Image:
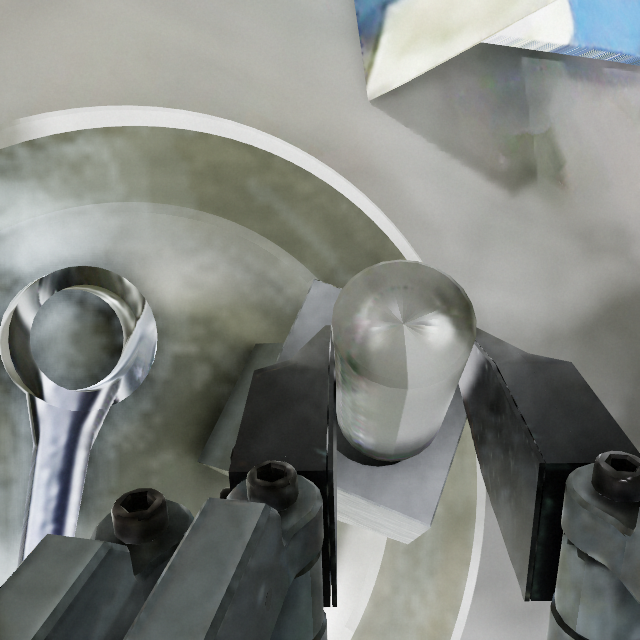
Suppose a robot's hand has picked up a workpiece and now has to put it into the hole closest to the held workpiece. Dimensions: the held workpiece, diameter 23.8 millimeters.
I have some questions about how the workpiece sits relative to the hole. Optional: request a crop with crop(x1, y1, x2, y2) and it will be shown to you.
crop(210, 230, 500, 520)
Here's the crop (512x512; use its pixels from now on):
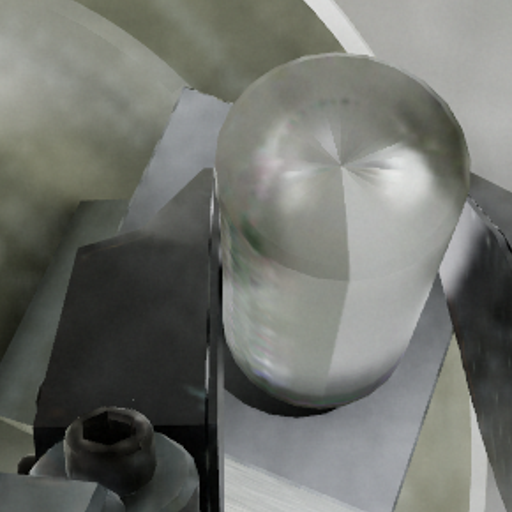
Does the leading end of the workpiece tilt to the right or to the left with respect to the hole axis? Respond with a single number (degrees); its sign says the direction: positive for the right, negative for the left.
+3
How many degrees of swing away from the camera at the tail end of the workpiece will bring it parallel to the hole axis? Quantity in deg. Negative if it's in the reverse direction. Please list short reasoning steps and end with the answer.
Leading end at [315, 318]
30 mm back along its center line: [331, 227]
If it were straight, that would be at [340, 243]
The difference has a component of 13.1 px further from the camera
At about 8.89 px/mm, that's 13.1 / 8.89 = 1.5 mm
Its tail end leans asin(1.5 / 30) = 3° that way, so its leading end points nearer to the camera
=> -3
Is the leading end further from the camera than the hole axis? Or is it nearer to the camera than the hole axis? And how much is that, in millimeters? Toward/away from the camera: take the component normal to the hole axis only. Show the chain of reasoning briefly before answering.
Leading end at [315, 318], hole at [293, 316]
Gap along the axis ≈ 2.5 mm
Pushed straight in, it lands at [314, 323]
Its miss has a component of 0.8 px nearer to the camera
Scale that way ≈ 7.39 px/mm
Offset = 0.8 / 7.39 = 0.1 mm
=> Nearer, 0.1 mm
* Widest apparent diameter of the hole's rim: 202 px
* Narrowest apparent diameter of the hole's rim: 193 px
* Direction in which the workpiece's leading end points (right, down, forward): [0.04, 0.44, 0.89]
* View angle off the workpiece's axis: 19 degrees
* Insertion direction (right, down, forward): [0.01, 0.39, 0.92]
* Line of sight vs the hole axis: 16 degrees
